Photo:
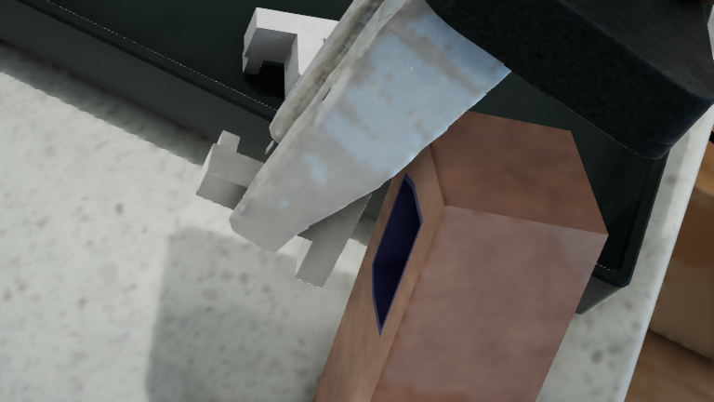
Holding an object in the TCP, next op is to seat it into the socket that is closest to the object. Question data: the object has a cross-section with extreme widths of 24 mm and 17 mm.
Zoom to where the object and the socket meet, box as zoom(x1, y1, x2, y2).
zoom(140, 20, 490, 370)
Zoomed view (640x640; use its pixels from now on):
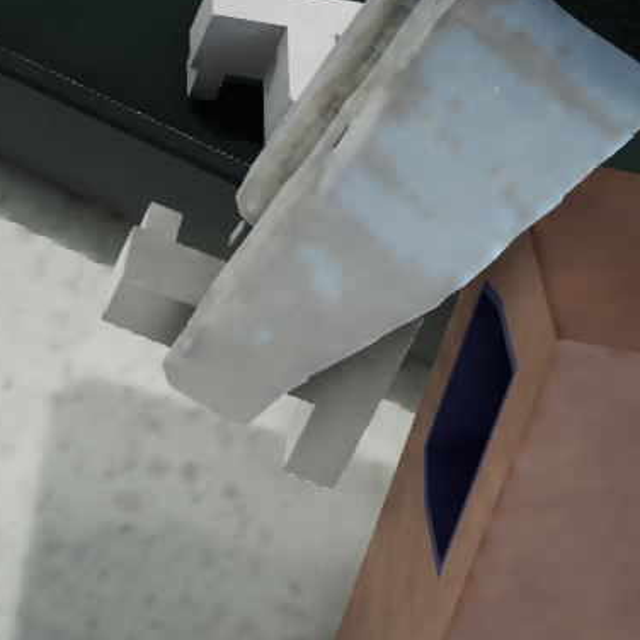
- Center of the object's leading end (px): [384, 363]
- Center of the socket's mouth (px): [465, 419]
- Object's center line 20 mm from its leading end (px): [209, 293]
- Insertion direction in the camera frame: [0.95, 0.17, 0.25]
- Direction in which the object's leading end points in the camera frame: [0.91, 0.37, 0.16]
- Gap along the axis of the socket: 7 mm
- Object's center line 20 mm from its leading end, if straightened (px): [201, 330]
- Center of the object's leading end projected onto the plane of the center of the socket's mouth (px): [447, 374]

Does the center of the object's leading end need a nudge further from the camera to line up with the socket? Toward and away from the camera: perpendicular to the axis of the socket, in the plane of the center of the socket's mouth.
No

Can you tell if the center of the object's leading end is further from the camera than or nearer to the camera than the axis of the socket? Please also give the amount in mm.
Further, 10 mm

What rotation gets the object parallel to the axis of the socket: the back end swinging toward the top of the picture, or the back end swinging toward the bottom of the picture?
Down

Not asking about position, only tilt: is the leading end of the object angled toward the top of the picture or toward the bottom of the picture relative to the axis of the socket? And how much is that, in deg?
Down, 12°

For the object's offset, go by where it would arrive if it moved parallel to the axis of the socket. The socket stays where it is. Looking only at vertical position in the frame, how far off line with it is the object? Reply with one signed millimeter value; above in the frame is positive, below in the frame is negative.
+4 mm

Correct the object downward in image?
Yes

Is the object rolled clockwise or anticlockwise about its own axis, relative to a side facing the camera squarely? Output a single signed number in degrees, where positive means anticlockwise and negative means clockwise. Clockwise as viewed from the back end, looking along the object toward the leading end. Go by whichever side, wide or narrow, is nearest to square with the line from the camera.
-30

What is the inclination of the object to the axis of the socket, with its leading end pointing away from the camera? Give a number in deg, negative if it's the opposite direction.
-5

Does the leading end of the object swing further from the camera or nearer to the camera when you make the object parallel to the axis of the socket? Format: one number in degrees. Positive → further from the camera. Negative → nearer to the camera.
5
